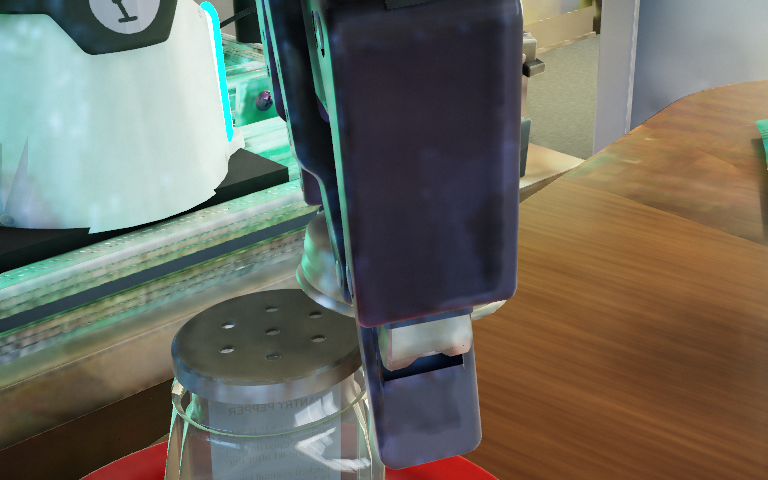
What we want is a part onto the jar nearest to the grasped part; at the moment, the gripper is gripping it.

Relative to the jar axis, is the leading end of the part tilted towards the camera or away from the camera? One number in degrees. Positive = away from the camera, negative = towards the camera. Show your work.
If it were straight, the part would be seen about 64° from end-on
It's seen about 68° from end-on
Its top leans 68 - 64 = 4° away from the camera, so its leading end points towards the camera
=> -4
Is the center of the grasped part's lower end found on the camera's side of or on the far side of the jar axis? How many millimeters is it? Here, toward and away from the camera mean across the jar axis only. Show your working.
Leading end at (403, 282), jar at (273, 330)
Gap along the axis ≈ 5.7 mm
Pushed straight on, it lands at (403, 305)
Its miss has a component of 18.7 px away from the camera
Scale that way ≈ 2.19 px/mm
Offset = 18.7 / 2.19 = 8.5 mm
=> 8.5 mm to the far side
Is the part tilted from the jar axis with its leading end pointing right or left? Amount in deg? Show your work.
Leading end at (403, 282)
10 mm back along its center line: (409, 239)
If it were straight, that would be at (402, 240)
The difference has a component of 6.6 px right
At about 4.67 px/mm, that's 6.6 / 4.67 = 1.4 mm
Its top leans asin(1.4 / 10) = 8° that way, so its leading end points left
=> 8° left
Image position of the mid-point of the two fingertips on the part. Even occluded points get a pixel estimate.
(405, 401)
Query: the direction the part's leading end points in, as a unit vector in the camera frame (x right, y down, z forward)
[-0.11, 0.93, 0.35]
